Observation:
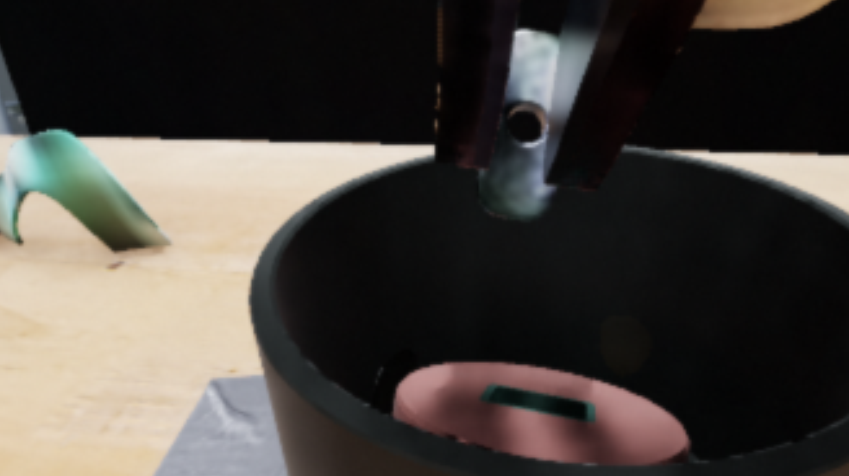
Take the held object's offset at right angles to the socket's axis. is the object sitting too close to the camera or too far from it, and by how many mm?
too close to the camera, 7 mm
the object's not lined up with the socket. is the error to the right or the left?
to the left
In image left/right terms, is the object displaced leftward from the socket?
Yes
